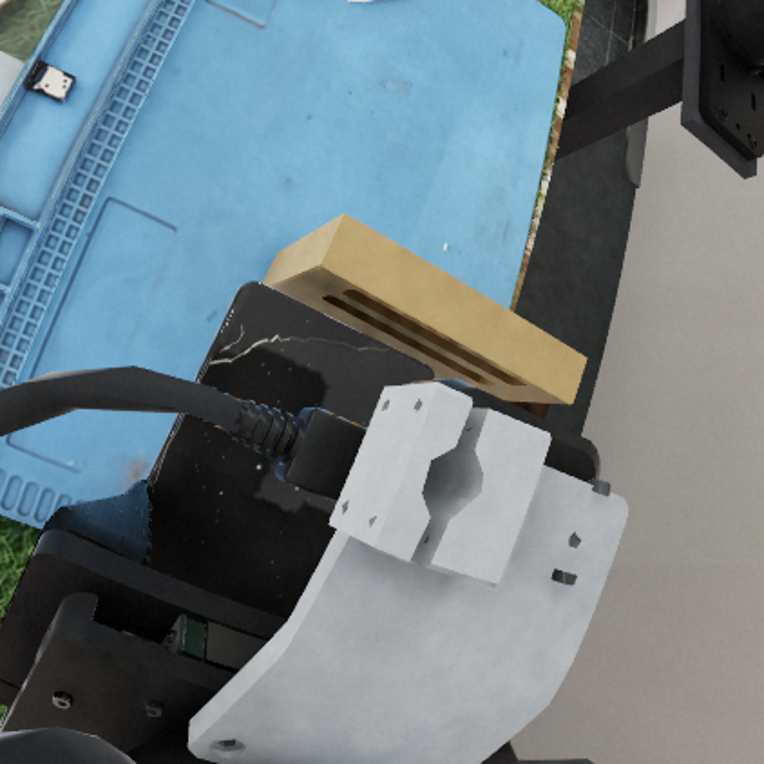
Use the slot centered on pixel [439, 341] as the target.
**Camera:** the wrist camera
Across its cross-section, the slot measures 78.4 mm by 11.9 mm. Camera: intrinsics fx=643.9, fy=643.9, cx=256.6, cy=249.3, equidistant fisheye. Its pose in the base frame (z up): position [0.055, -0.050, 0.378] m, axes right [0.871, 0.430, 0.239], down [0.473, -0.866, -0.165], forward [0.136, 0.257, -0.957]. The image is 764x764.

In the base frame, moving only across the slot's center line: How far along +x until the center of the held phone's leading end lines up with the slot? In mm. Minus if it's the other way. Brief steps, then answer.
Move right ≈ 32.0 mm, along [0.92, 0.00, 0.39]
Move to the far side ≈ 11.8 mm, along [0.39, 0.00, -0.92]
x: 32.0 × 0.92 + 11.8 × 0.39 = 34.0 mm
=> 34.0

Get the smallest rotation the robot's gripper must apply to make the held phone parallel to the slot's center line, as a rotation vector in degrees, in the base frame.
[-4, 0, -1]

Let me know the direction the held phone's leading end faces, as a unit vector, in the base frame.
[-0.02, 1.00, 0.07]

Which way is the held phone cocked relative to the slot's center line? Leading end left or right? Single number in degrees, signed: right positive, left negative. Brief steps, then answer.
Leading end at (345, 324)
50 mm back along its center line: (281, 461)
If it were straight, that would be at (281, 462)
The difference has a component of 1.3 px left
At about 3.07 px/mm, that's 1.3 / 3.07 = 0.4 mm
Its rear end leans asin(0.4 / 50) = 0° that way
=> 0

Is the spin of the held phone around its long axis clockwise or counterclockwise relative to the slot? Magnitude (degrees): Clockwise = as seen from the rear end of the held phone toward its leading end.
2° counterclockwise

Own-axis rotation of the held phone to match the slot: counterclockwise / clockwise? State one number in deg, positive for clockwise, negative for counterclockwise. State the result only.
2

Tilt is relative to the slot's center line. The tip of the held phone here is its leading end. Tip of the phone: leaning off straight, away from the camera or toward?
Toward

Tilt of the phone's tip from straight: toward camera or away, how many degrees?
Toward, 4°

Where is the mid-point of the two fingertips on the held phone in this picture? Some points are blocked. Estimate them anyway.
(242, 540)

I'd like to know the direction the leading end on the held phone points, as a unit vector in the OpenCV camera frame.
[0.43, -0.89, 0.18]

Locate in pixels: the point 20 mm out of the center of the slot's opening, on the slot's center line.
(418, 394)

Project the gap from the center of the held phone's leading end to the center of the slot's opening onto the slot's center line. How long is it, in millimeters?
10.1 mm

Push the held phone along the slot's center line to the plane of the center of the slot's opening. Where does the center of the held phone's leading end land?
(357, 298)
